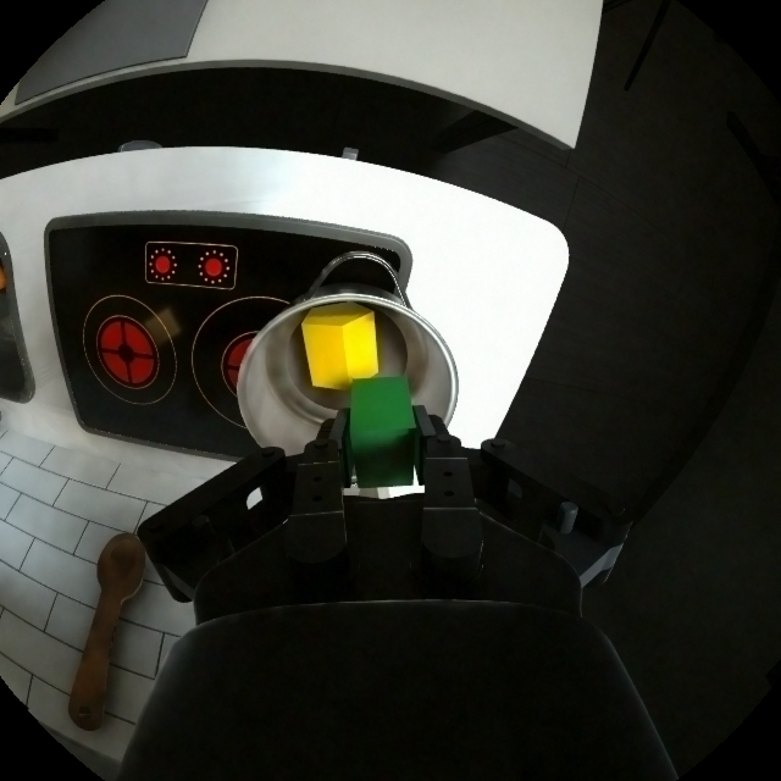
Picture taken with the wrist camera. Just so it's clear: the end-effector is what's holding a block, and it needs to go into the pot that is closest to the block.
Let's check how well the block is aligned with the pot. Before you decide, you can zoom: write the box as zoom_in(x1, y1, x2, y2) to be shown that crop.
zoom_in(130, 150, 590, 610)
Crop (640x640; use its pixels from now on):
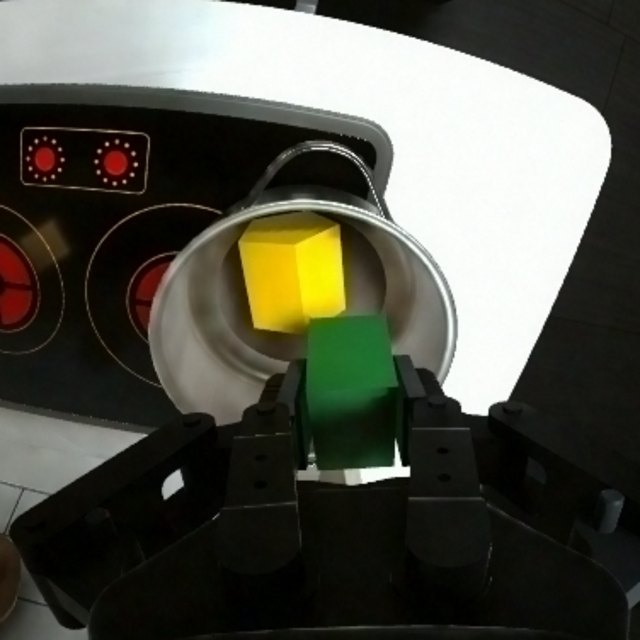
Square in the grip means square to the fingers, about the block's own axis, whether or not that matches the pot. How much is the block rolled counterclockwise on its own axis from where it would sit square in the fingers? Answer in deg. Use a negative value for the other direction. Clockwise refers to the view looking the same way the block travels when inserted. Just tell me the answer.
0
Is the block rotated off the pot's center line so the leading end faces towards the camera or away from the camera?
towards
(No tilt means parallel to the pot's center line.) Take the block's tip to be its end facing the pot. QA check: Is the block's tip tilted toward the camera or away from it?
The tip is tilted 4° toward the camera.
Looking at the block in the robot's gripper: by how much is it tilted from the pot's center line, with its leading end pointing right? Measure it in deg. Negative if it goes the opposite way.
+4
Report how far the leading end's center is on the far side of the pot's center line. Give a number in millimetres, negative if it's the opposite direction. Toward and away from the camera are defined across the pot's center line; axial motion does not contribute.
-1
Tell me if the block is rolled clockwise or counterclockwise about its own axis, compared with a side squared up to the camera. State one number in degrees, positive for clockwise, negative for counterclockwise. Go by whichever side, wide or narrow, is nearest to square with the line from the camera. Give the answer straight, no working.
0
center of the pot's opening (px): [304, 354]
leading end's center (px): [349, 358]
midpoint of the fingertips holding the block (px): [351, 391]
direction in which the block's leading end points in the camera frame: [-0.06, -0.59, 0.80]
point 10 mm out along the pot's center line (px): [304, 369]
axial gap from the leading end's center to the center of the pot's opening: 7 mm
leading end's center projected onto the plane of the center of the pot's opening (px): [347, 347]
